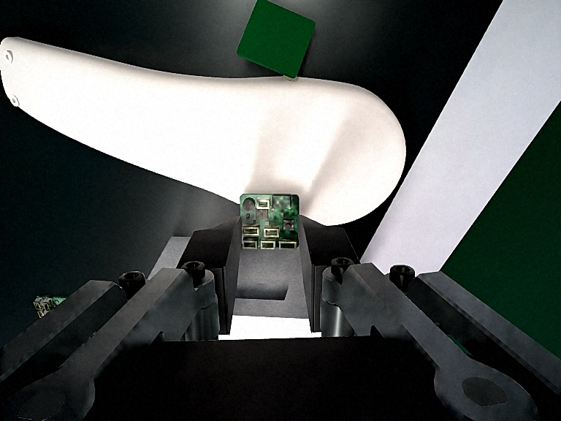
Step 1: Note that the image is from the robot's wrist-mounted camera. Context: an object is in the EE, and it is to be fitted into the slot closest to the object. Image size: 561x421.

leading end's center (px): (270, 248)
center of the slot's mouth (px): (255, 291)
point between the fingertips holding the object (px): (269, 222)
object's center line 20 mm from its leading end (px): (268, 203)
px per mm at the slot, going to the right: 2.3
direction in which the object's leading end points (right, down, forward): [0.01, 0.94, 0.33]
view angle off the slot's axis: 47°
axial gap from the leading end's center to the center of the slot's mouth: 21.4 mm
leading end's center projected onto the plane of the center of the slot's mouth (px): (272, 286)
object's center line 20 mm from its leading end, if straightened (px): (268, 207)
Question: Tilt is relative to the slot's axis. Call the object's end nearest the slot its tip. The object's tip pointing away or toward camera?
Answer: toward
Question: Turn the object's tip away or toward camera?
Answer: away
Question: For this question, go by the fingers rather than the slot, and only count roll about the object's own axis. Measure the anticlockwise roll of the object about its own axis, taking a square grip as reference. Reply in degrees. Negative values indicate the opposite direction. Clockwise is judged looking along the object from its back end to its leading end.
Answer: -7
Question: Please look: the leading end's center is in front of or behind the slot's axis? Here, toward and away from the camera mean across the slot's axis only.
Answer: behind
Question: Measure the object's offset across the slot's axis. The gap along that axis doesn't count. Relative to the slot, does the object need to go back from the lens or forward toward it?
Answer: Forward toward the lens, 1.9 mm.
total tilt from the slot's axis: 13°
